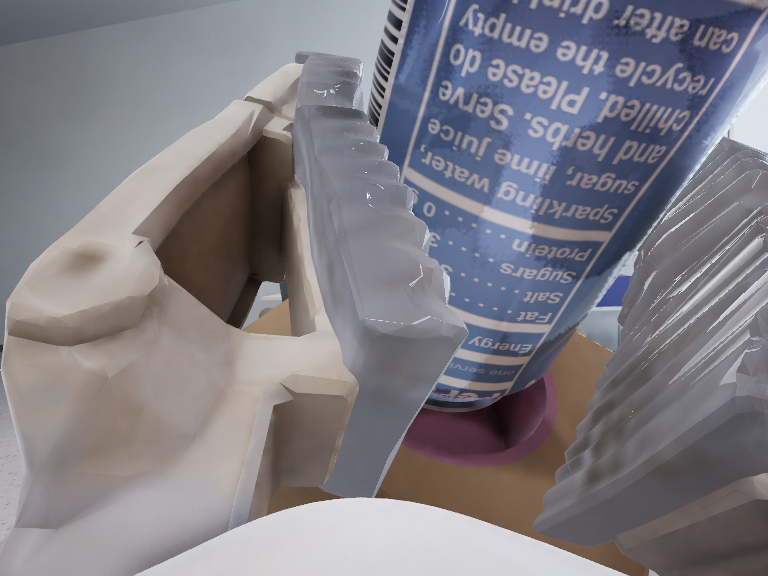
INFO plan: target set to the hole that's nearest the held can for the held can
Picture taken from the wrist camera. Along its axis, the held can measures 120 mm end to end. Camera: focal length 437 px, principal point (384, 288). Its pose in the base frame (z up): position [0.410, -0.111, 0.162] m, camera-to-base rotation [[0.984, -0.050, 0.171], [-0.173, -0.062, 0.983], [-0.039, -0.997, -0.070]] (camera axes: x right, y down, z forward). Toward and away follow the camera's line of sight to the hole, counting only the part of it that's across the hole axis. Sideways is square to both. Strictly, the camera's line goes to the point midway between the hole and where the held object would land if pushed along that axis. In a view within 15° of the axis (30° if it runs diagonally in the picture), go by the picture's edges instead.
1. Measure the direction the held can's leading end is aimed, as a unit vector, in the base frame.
[-0.15, 0.60, -0.78]
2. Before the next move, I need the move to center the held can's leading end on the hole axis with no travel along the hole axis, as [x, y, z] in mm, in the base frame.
[10.7, 2.8, 0.2]
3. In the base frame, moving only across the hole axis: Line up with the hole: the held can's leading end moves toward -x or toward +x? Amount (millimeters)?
10.7 mm +x
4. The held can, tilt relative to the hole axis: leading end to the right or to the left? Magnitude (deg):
1° left
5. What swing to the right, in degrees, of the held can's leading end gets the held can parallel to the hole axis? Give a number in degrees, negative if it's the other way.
1
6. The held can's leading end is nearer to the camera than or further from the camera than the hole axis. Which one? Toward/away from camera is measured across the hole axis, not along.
Nearer
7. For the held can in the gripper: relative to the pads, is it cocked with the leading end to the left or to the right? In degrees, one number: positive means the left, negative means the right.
0
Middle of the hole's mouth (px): (447, 359)
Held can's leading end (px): (430, 336)
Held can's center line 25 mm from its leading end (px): (457, 273)
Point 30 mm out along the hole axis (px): (479, 293)
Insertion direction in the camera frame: [-0.21, 0.75, 0.62]
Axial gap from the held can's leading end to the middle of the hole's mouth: 13.5 mm
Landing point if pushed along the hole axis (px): (419, 364)
